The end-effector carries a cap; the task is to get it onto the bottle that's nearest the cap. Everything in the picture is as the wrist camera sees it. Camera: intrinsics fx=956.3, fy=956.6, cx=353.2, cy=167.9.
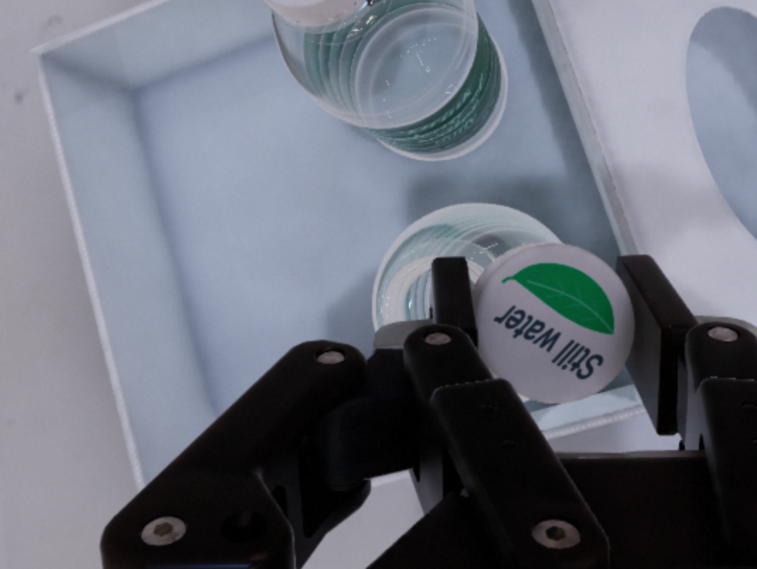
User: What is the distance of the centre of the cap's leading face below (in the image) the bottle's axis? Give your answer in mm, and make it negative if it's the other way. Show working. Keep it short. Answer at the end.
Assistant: Leading end at (543, 319), bottle at (435, 311)
Gap along the axis ≈ 6.1 mm
Pushed straight on, it lands at (545, 318)
Its miss has a component of 5.8 px toward the bottom of the picture
Scale that way ≈ 4.52 px/mm
Offset = 5.8 / 4.52 = 1.3 mm
So: +1.3
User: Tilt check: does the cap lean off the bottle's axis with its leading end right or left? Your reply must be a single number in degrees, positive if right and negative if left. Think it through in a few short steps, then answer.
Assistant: Leading end at (543, 319)
10 mm back along its center line: (551, 321)
If it were straight, that would be at (540, 320)
The difference has a component of 10.5 px right
At about 4.98 px/mm, that's 10.5 / 4.98 = 2.1 mm
Its rear end leans asin(2.1 / 10) = 12° that way, so its leading end points left
So: -12
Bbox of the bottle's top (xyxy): [381, 255, 491, 368]
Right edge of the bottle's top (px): (492, 312)
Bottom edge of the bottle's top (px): (436, 369)
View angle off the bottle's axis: 10 degrees
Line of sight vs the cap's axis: 9 degrees
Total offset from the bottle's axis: 24.5 mm
